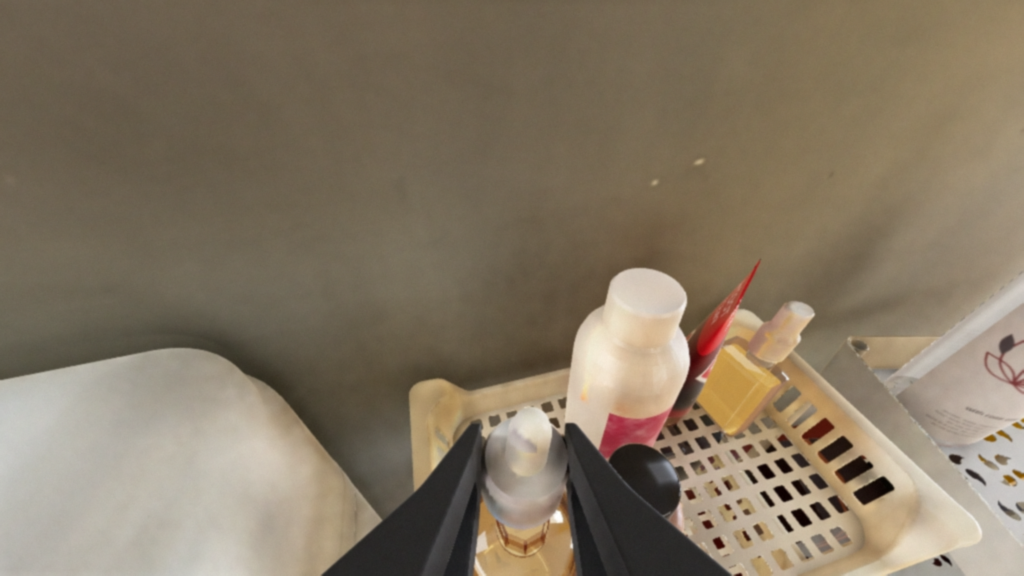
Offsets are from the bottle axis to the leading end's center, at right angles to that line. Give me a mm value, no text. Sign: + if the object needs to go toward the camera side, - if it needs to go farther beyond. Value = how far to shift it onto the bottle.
-2
